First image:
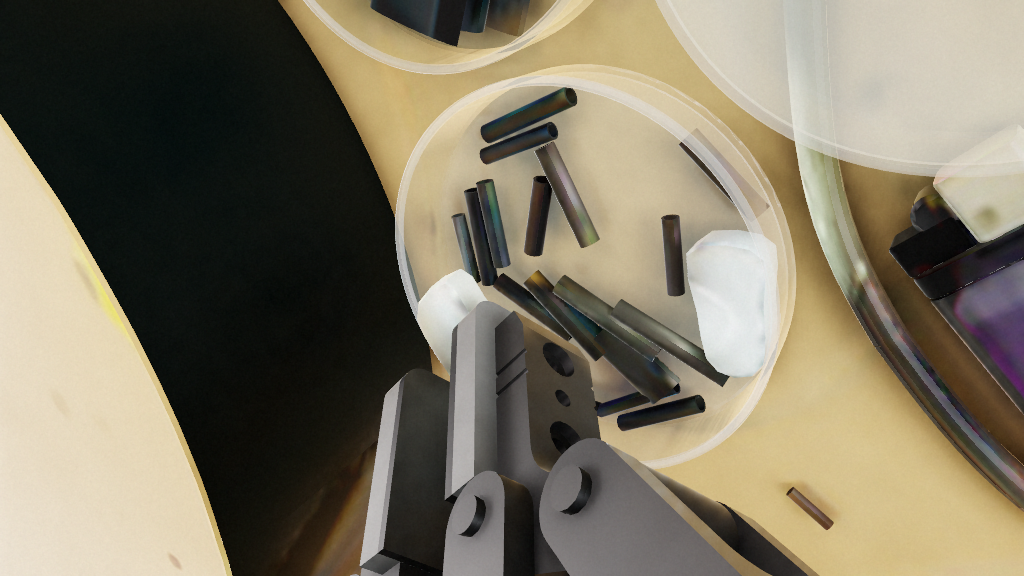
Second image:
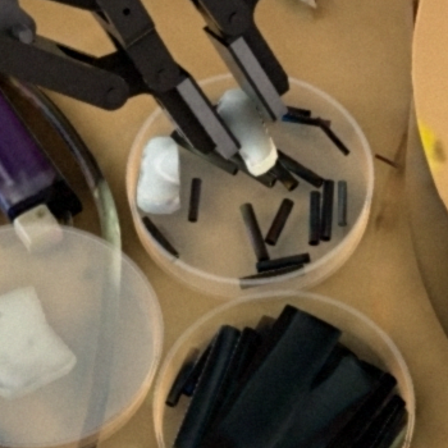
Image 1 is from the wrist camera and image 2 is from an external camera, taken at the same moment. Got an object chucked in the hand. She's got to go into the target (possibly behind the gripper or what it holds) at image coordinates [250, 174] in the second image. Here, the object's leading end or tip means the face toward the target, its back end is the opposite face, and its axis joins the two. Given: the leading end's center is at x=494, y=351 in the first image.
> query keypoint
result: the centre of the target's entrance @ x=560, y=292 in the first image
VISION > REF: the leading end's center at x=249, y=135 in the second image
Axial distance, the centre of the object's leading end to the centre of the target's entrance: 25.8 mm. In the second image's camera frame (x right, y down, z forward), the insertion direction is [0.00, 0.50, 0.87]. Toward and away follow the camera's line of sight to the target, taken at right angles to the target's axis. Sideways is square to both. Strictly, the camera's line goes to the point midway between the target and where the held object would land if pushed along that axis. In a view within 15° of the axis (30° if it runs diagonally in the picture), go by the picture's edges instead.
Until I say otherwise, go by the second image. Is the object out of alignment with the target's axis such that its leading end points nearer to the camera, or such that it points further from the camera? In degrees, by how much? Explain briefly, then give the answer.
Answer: Leading end at x=249, y=135
10 mm back along its center line: x=243, y=122
If it were straight, that would be at x=248, y=120
The difference has a component of 1.0 px nearer to the camera
At about 2.38 px/mm, that's 1.0 / 2.38 = 0.4 mm
Its back end leans asin(0.4 / 10) = 2° that way, so its leading end points further from the camera
So: further, 2°
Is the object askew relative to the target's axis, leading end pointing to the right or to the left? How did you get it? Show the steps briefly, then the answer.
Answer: Leading end at x=249, y=135
10 mm back along its center line: x=243, y=122
If it were straight, that would be at x=248, y=120
The difference has a component of 5.7 px to the left
At about 2.82 px/mm, that's 5.7 / 2.82 = 2.0 mm
Its back end leans asin(2.0 / 10) = 12° that way, so its leading end points to the right
So: right
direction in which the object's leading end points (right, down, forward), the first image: [0.36, -0.36, 0.86]
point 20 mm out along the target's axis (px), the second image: x=248, y=145
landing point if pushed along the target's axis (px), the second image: x=250, y=173
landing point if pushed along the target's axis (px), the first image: x=559, y=294
